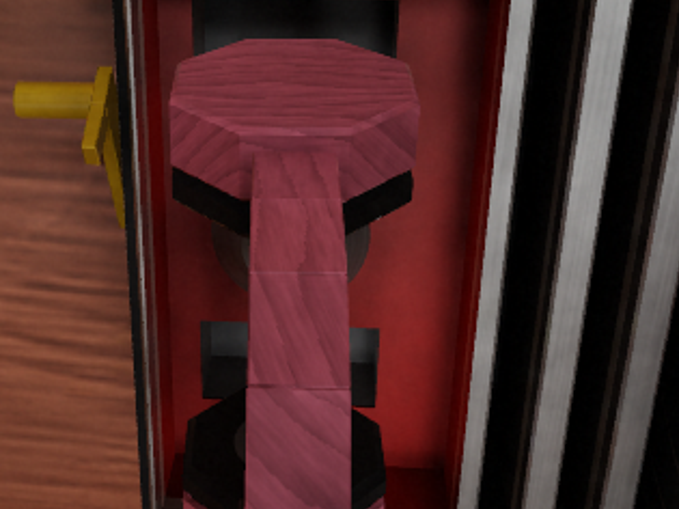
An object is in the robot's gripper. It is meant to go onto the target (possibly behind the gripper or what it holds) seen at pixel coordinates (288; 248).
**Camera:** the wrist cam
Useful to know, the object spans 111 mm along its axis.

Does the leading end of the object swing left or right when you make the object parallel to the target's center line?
Right
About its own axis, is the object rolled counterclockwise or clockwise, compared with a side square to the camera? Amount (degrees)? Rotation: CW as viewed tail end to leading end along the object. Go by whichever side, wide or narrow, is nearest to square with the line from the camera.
Clockwise, 2°
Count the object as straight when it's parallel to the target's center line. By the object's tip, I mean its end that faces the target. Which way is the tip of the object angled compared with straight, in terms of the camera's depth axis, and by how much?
Toward the camera, 3°
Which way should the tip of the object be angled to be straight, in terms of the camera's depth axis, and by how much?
Away from the camera, 3°
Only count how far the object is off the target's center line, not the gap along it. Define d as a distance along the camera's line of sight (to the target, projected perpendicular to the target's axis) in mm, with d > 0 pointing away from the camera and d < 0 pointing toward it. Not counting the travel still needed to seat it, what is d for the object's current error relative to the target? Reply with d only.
-1.7
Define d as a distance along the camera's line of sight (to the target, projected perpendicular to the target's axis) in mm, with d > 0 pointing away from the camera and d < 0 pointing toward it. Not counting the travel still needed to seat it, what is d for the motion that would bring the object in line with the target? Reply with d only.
1.7
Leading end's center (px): (285, 267)
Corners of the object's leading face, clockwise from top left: (238, 36), (344, 37), (323, 452), (238, 450)
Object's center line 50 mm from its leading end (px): (288, 409)
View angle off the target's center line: 27°
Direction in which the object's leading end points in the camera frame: [0.06, -0.51, 0.86]
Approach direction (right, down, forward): [0.13, -0.45, 0.89]
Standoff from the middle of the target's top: 12.3 mm
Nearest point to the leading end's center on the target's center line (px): (285, 273)
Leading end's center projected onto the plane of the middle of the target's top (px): (288, 242)
